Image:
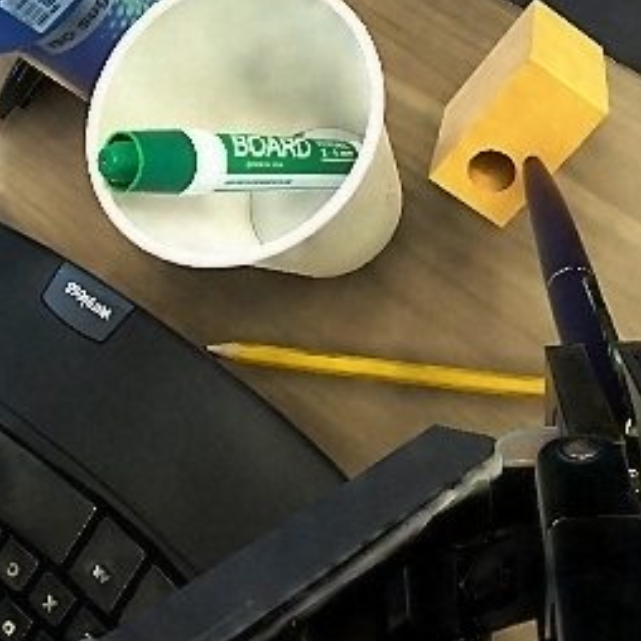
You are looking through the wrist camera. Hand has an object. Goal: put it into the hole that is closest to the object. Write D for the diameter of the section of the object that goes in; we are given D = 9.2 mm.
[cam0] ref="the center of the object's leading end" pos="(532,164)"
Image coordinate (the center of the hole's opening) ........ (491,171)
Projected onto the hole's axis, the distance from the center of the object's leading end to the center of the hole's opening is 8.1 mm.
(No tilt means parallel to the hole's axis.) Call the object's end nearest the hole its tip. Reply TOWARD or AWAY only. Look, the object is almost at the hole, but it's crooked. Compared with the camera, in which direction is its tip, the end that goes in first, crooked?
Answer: AWAY

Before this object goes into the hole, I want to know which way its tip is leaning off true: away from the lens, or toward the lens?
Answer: Away from the lens

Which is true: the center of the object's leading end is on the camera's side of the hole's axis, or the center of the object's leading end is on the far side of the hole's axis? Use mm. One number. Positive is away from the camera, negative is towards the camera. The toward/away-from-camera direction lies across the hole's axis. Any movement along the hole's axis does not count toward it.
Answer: -8.1

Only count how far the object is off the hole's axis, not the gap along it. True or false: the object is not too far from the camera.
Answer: True

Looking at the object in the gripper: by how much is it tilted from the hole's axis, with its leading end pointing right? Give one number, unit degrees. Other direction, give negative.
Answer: -7.8

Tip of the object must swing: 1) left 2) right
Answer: 2
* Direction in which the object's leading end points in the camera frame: [-0.01, -0.49, 0.87]
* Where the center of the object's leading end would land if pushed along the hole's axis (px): (533,150)
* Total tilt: 10.9°
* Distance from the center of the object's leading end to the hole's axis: 13.6 mm
